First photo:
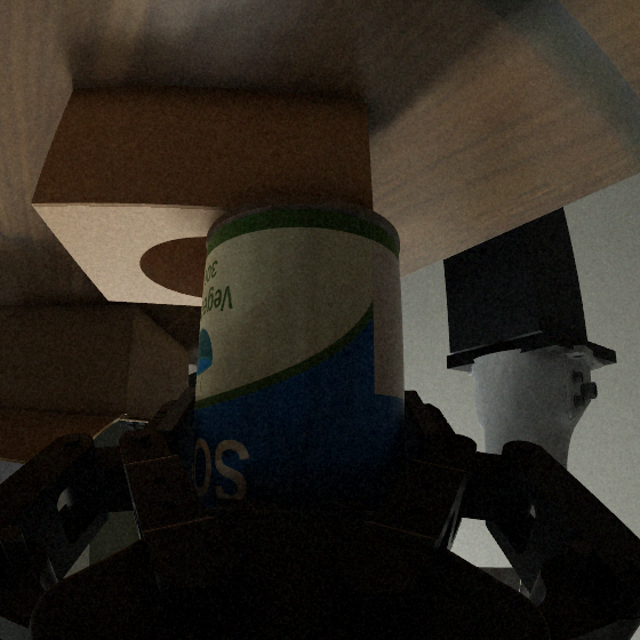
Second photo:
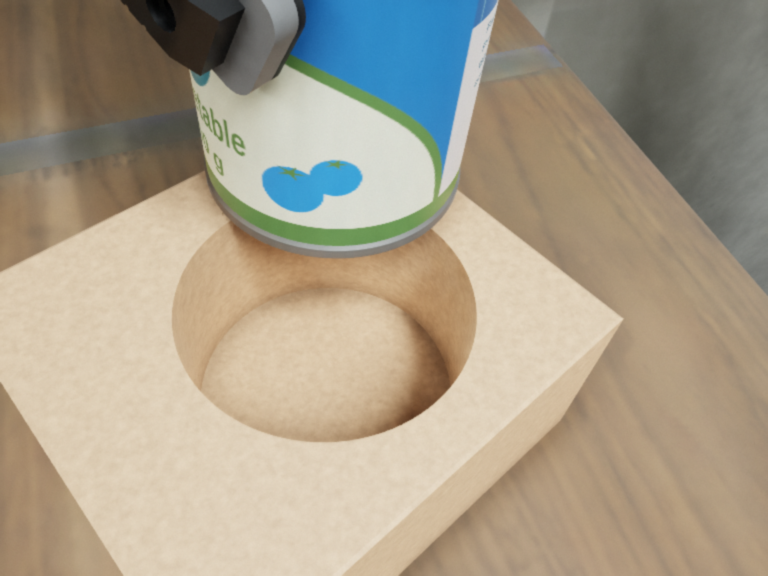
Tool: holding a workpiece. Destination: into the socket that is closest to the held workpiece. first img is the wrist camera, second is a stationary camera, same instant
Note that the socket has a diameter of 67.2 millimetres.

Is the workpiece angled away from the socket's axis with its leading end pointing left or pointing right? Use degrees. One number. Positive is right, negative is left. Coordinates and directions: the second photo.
-1
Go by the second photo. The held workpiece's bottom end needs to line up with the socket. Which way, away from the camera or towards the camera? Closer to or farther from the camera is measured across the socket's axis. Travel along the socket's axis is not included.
towards
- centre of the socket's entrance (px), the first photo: [220, 274]
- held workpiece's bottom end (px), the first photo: [303, 245]
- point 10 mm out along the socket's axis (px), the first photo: [218, 296]
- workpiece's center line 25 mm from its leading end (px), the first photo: [301, 315]
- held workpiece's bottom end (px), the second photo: [334, 162]
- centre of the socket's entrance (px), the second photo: [327, 301]
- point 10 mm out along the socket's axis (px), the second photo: [326, 273]
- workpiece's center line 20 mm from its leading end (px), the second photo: [336, 99]
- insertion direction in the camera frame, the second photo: [-0.06, 0.60, 0.80]
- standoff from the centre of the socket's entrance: 0.7 mm
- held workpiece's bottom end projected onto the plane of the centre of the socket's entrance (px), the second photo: [334, 164]
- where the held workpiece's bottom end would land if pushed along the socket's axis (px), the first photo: [303, 243]
